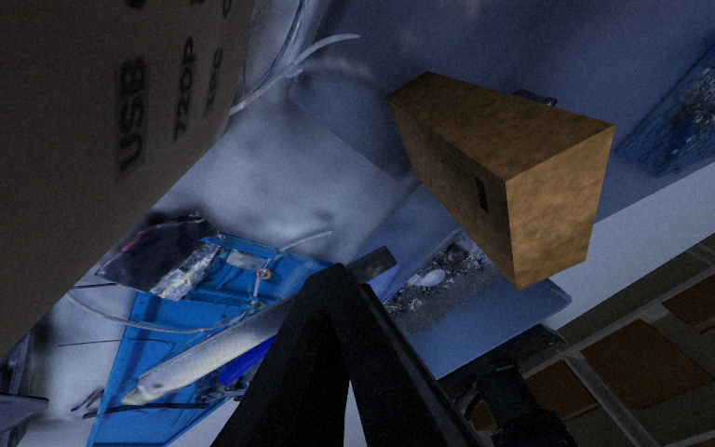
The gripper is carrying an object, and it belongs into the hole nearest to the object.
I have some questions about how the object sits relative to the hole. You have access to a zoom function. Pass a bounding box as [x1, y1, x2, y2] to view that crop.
[290, 110, 510, 330]
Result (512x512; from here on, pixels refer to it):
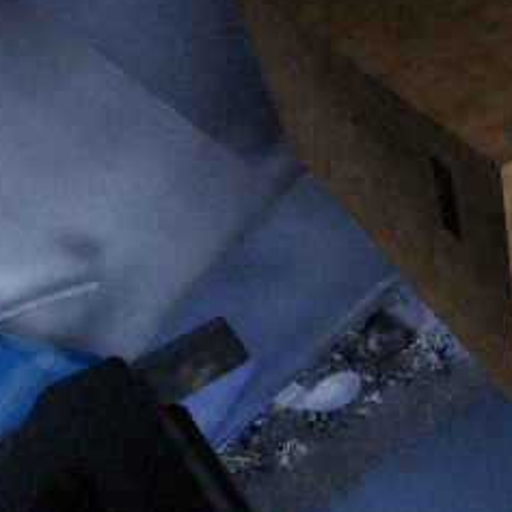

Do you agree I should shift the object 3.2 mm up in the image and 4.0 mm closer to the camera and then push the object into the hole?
Yes. It's already straight, so go ahead.

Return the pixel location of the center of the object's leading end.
(238, 336)

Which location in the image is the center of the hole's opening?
(446, 201)

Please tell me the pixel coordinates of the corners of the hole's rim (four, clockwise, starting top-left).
(429, 154), (450, 171), (463, 246), (443, 227)

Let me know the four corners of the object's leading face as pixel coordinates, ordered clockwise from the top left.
(222, 311), (248, 350), (253, 360), (226, 321)

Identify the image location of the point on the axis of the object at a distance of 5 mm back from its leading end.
(206, 354)

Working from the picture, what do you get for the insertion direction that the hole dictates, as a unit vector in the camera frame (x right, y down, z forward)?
[0.87, -0.47, -0.13]

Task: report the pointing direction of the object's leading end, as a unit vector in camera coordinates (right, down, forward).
[0.86, -0.50, -0.14]

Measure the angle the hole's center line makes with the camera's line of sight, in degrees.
71°

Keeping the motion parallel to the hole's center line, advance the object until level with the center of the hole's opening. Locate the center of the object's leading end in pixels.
(450, 228)
